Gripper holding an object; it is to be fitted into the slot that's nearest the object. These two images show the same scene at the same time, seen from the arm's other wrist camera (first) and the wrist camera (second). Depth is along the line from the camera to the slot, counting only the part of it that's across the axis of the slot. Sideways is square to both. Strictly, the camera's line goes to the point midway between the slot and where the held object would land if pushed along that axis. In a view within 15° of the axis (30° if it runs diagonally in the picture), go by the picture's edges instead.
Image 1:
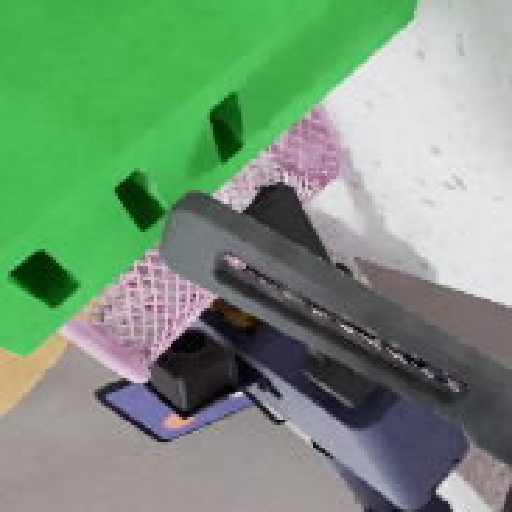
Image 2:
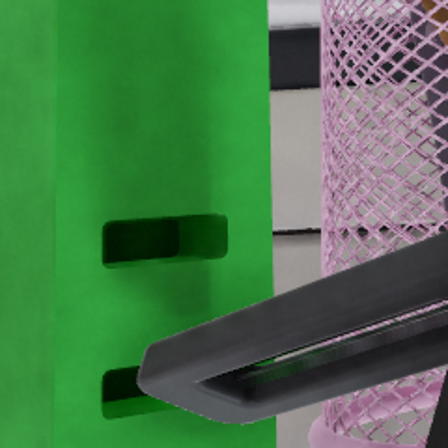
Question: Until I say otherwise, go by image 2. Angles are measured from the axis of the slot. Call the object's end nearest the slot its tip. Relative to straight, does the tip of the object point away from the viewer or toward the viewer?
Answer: toward
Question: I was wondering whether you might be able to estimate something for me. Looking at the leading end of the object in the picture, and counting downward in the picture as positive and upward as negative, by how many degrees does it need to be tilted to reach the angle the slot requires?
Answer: -15.1°
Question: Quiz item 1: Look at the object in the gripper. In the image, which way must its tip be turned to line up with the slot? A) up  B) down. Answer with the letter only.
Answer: A
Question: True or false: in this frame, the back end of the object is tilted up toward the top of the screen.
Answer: True
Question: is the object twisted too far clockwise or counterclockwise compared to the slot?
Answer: clockwise
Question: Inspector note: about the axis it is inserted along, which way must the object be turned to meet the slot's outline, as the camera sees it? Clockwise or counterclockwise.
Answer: counterclockwise
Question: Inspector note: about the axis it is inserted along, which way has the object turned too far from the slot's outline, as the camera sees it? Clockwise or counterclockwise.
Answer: clockwise
